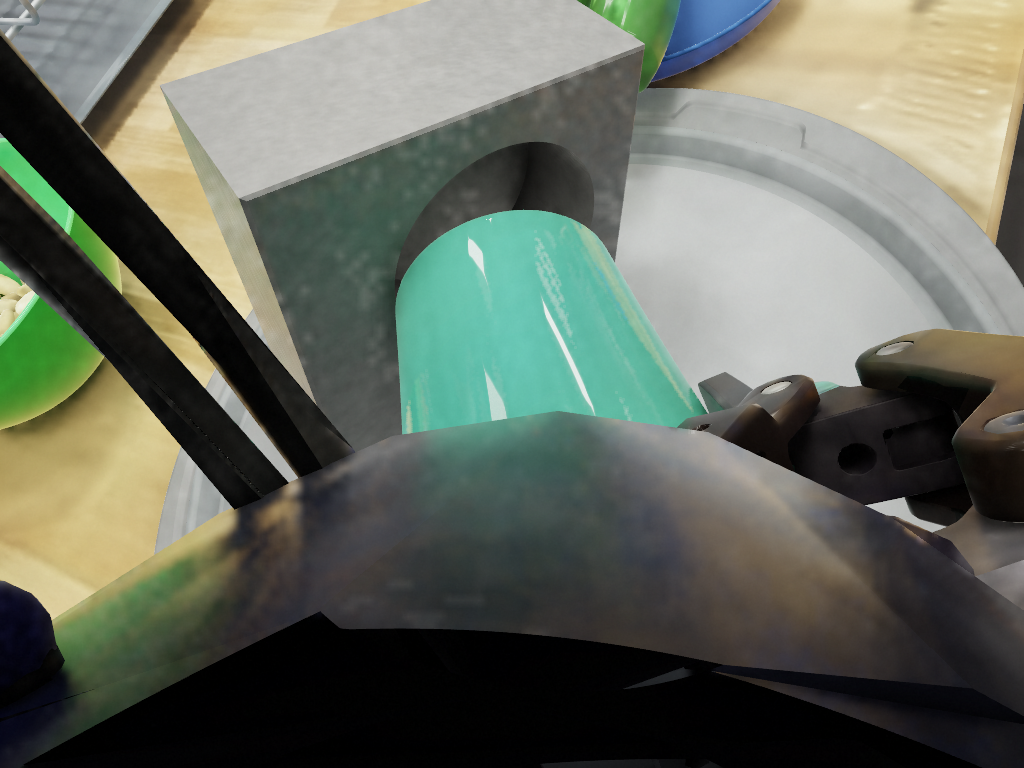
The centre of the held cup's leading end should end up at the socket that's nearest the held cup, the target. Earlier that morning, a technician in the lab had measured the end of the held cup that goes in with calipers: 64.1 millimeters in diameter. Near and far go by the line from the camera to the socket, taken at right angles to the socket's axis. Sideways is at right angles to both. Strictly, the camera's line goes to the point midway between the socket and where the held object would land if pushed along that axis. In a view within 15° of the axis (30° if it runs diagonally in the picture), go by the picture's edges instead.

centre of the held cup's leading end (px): (503, 285)
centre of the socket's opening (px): (500, 252)
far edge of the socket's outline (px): (544, 300)
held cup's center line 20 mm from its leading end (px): (520, 343)
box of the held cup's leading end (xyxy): [400, 206, 601, 350]
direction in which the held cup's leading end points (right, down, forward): [-0.22, -0.80, 0.56]
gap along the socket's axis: 11 mm
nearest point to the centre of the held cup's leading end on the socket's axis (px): (522, 274)
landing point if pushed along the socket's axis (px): (481, 263)

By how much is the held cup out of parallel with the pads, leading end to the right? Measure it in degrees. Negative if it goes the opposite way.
1

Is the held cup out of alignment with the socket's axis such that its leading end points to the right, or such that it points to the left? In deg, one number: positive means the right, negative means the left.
20

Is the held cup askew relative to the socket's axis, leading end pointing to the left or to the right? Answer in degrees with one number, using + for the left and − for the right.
-20
